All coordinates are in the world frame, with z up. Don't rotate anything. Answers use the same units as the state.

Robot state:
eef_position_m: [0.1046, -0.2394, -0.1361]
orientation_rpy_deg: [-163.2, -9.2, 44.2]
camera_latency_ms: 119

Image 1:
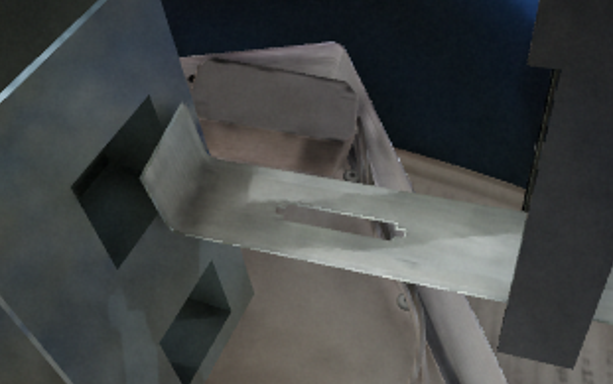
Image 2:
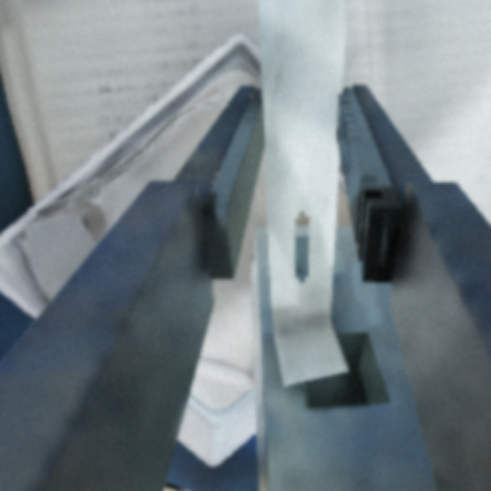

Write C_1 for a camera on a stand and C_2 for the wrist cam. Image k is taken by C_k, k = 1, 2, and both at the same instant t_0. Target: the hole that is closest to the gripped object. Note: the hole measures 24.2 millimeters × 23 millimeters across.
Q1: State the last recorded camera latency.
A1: 119 ms
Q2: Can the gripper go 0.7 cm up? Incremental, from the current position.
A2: [0.0000, 0.0000, 0.0070]
